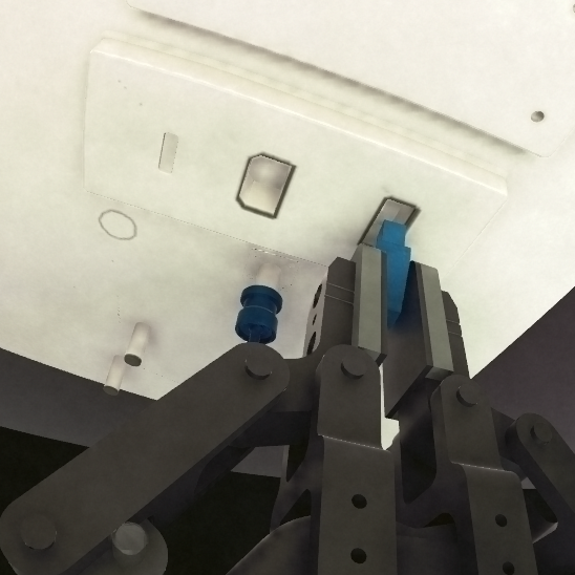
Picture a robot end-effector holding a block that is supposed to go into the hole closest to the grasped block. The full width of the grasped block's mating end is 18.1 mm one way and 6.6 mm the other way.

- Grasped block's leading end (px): (386, 242)
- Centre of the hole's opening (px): (387, 227)
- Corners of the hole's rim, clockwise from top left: (387, 199), (416, 208), (387, 253), (360, 245)
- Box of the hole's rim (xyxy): [360, 199, 416, 253]
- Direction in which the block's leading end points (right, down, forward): [0.07, -0.77, 0.63]
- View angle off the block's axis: 49°

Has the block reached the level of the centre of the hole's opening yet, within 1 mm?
No
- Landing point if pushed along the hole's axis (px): (386, 233)

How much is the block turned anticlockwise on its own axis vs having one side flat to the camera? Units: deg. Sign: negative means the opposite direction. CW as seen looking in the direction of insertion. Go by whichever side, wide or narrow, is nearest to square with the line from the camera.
-12

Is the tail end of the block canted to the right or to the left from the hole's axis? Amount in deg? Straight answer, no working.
Left, 3°

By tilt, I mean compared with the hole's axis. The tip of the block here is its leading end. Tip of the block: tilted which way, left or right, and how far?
3° to the right

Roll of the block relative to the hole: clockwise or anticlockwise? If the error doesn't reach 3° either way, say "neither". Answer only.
Anticlockwise

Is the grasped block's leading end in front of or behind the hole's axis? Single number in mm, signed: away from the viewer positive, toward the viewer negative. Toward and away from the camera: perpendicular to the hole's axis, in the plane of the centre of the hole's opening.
2.2

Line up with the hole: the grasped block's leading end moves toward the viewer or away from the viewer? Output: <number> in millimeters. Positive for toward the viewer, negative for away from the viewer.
2.2

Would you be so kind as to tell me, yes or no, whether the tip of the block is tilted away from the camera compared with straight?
No
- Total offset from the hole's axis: 2.2 mm
